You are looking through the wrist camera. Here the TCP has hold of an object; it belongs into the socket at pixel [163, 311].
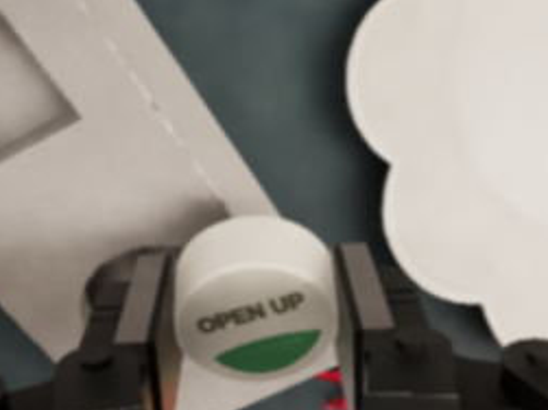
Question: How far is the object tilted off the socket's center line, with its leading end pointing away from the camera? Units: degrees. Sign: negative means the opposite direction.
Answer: -4

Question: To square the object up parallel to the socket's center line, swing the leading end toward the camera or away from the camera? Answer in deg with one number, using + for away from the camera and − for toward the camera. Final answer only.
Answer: 4

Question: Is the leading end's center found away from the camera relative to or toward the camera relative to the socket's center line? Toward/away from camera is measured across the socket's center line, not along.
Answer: Toward

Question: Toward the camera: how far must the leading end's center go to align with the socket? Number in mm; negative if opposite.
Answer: -23.9
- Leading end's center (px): x=255, y=278
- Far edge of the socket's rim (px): x=163, y=372
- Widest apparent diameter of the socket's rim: 164 px
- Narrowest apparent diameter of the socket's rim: 126 px
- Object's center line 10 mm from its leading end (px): x=256, y=313
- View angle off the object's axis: 42°
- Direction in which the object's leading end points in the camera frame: [-0.06, -0.59, 0.81]
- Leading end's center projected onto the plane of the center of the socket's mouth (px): x=252, y=226
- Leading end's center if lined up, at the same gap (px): x=158, y=366
